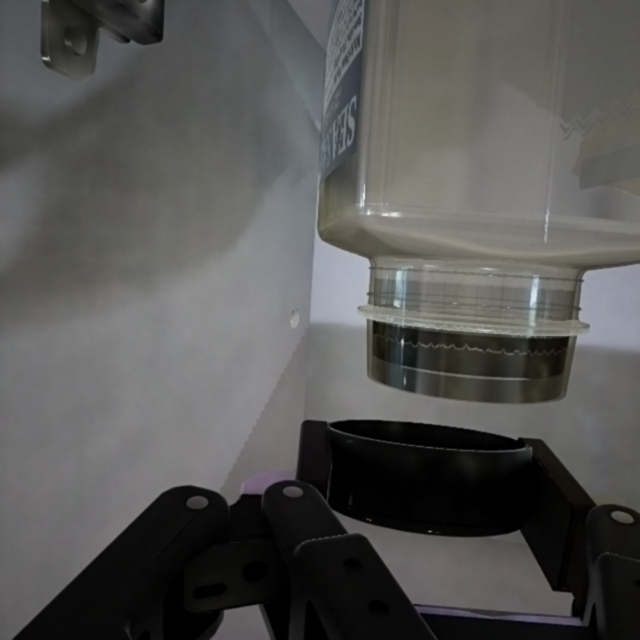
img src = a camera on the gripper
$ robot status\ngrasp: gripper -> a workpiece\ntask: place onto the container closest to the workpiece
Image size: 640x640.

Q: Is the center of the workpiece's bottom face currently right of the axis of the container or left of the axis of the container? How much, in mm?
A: Left, 8.6 mm

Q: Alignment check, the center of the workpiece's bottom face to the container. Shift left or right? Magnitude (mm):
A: Right, 8.6 mm

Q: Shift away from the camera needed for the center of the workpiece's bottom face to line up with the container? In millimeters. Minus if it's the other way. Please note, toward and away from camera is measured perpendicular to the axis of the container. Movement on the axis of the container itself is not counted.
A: -6.2

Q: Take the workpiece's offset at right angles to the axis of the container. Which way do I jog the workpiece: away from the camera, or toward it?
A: toward

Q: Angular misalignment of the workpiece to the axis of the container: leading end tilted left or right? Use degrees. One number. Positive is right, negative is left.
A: 0

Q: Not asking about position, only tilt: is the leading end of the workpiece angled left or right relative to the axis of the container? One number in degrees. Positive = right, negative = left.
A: 0

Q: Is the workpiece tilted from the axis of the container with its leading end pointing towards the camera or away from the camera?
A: Away

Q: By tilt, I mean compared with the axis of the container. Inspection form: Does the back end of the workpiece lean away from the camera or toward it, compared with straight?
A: The back end leans 8° toward the camera.

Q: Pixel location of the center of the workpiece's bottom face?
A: (424, 433)

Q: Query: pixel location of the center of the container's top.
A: (462, 382)

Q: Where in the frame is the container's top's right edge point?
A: (565, 392)

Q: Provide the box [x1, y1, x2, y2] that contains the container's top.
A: [367, 365, 565, 405]

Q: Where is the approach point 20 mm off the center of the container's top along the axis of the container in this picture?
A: (456, 458)

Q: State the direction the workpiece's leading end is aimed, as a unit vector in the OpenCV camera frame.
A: [0.08, -0.99, 0.06]

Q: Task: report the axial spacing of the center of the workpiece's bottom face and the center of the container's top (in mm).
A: 16.0 mm

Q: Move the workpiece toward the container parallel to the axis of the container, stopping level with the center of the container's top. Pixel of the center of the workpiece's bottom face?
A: (429, 374)

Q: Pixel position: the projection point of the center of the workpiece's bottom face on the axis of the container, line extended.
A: (457, 443)

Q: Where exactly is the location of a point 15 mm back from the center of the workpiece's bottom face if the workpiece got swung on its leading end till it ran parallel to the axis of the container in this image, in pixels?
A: (420, 487)
